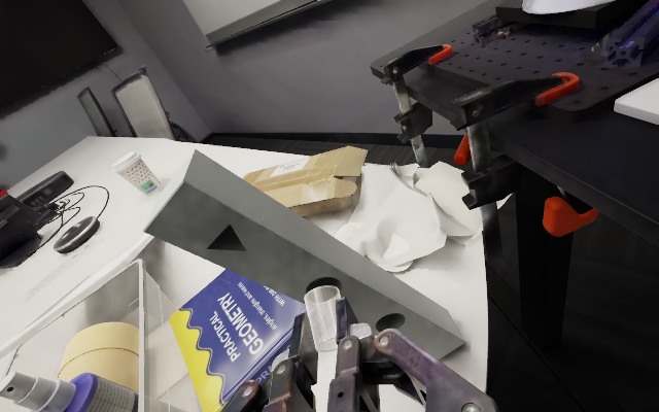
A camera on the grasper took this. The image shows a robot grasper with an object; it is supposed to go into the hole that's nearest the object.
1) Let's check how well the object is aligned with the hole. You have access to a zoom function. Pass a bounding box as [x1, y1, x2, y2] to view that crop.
[260, 260, 370, 370]
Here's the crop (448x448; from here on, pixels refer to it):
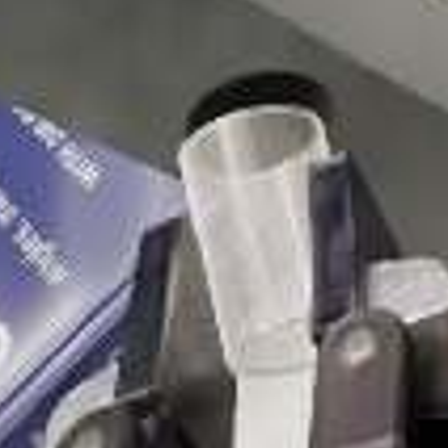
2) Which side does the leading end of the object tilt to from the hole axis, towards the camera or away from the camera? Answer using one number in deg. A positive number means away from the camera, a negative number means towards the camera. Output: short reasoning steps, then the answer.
Leading end at (251, 142)
30 mm back along its center line: (293, 323)
If it were straight, that would be at (285, 305)
The difference has a component of 23.9 px away from the camera
At about 3.76 px/mm, that's 23.9 / 3.76 = 6.4 mm
Its tail end leans asin(6.4 / 30) = 12° that way, so its leading end points towards the camera
=> -12
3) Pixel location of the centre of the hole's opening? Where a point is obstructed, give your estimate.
(260, 123)
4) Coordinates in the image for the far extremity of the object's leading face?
(258, 173)
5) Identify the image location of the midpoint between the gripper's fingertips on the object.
(271, 234)
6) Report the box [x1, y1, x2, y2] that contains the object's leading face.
[179, 104, 322, 178]
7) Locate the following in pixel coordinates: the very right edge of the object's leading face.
(322, 125)
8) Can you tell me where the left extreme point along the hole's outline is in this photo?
(186, 140)
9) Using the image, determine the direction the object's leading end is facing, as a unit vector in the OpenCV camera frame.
[-0.23, -0.72, 0.66]
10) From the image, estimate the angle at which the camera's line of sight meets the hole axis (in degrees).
51
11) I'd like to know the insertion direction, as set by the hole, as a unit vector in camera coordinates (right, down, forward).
[-0.19, -0.57, 0.80]
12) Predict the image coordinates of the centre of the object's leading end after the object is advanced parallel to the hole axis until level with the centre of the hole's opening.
(248, 126)
